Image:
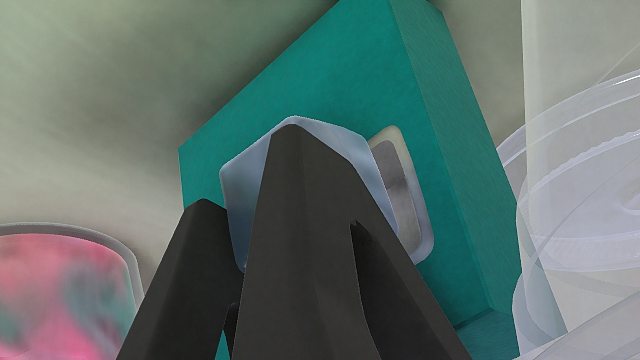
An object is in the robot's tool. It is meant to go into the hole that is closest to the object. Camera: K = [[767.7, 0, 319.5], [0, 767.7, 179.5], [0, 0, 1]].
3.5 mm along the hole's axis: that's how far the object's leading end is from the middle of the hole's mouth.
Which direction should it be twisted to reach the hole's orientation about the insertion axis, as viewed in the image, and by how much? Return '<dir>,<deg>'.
counterclockwise,3
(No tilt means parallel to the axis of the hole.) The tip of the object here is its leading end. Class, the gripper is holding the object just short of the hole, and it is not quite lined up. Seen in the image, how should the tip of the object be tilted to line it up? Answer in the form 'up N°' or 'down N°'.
down 5°
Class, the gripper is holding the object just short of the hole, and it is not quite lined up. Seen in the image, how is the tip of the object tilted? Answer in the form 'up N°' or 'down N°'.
up 5°
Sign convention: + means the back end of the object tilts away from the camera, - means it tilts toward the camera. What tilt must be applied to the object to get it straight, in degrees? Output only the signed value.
+8
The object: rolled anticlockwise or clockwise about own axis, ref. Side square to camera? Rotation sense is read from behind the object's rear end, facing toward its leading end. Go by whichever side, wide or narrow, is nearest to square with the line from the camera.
Anticlockwise
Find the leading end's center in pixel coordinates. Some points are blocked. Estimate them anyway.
(344, 210)
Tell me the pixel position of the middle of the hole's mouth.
(358, 220)
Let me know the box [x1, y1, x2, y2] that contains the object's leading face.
[289, 133, 407, 286]
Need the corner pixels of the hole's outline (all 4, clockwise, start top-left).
(303, 200), (392, 133), (425, 244), (325, 307)
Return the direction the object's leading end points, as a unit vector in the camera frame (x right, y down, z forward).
[0.65, 0.17, 0.74]
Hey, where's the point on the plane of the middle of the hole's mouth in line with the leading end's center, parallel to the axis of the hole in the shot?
(359, 216)
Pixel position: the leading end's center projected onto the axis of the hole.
(343, 214)
